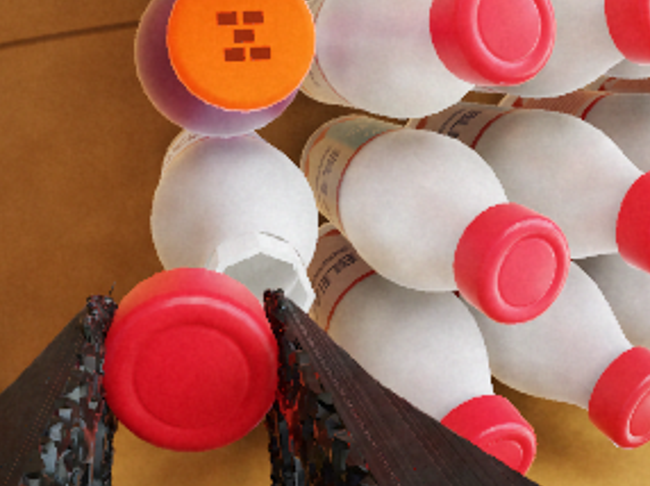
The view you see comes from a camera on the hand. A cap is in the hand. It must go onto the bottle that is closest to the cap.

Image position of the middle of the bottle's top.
(259, 299)
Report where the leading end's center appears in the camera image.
(189, 346)
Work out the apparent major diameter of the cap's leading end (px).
165
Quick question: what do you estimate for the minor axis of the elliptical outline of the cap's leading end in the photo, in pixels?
150
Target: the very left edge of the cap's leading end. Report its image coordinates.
(108, 358)
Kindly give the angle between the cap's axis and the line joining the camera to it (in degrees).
22
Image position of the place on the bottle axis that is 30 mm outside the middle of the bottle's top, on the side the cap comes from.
(282, 368)
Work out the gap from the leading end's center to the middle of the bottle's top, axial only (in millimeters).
21.1
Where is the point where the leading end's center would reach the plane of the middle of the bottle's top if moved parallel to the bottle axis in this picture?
(189, 300)
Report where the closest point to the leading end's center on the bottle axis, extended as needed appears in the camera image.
(274, 343)
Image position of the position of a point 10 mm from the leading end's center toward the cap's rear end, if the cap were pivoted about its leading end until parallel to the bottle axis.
(190, 374)
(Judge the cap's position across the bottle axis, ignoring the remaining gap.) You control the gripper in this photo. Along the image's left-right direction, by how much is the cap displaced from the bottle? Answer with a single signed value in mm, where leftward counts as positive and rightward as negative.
+14.9 mm
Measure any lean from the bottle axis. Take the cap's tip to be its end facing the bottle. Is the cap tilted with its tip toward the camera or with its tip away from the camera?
It's tilted 6° with its tip away from the camera.
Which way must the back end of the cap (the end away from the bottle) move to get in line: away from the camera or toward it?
Away from the camera
